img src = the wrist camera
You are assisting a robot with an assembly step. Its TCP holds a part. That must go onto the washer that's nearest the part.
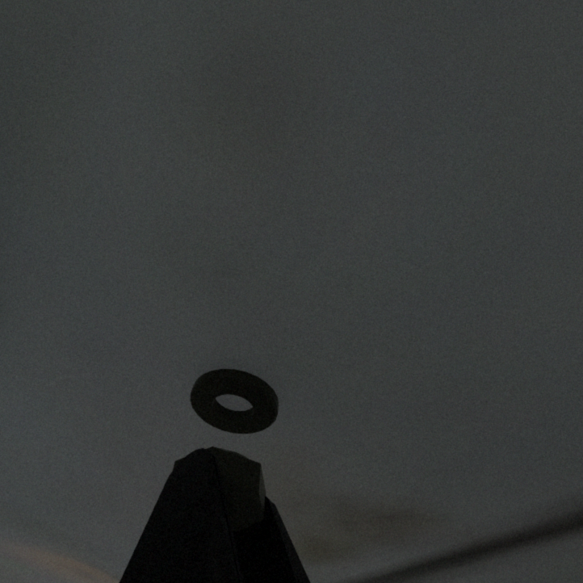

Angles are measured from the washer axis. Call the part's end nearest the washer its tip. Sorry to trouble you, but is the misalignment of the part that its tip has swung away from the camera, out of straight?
Yes
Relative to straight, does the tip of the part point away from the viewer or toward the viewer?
away
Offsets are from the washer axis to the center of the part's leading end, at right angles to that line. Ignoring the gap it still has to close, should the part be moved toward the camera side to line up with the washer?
No
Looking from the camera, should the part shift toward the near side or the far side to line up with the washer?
Far side
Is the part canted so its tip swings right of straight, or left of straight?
Left
